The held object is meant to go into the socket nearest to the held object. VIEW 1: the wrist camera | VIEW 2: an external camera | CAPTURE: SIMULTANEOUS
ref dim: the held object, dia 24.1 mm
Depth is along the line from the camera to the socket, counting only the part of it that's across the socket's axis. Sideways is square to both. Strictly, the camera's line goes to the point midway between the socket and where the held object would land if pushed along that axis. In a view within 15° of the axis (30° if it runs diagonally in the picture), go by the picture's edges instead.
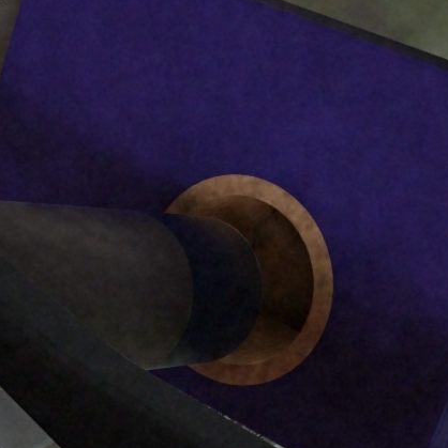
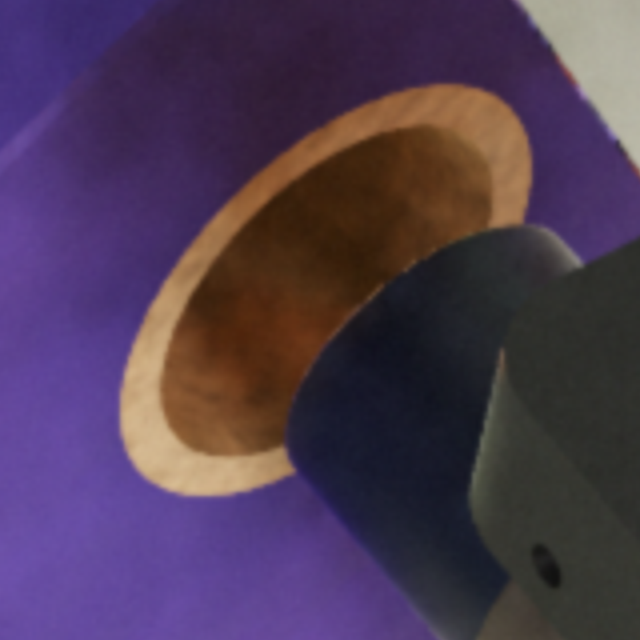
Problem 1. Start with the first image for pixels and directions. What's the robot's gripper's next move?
Tilt the held object's tail end 5° toward the bottom of the picture, pivoting on its leading end. Shift the held object 3.1 mm to the near side. Then slide it straight in.
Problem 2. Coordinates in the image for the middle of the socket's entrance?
(235, 280)
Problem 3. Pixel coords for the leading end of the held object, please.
(199, 288)
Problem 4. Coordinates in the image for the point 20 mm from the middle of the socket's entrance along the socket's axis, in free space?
(175, 291)
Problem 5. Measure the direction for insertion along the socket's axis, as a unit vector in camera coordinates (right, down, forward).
[0.47, -0.02, 0.88]
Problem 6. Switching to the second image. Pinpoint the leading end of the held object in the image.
(424, 351)
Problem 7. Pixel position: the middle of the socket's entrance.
(328, 293)
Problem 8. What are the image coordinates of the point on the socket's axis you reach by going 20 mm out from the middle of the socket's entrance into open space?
(511, 476)
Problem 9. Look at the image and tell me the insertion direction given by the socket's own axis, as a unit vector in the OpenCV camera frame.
[-0.64, -0.64, 0.43]
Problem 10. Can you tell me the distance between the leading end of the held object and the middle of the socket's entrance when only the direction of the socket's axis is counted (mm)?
7.1 mm
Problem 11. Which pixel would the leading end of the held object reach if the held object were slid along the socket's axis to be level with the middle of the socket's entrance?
(360, 287)
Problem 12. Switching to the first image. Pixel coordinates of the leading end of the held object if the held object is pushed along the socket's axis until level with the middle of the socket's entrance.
(219, 284)
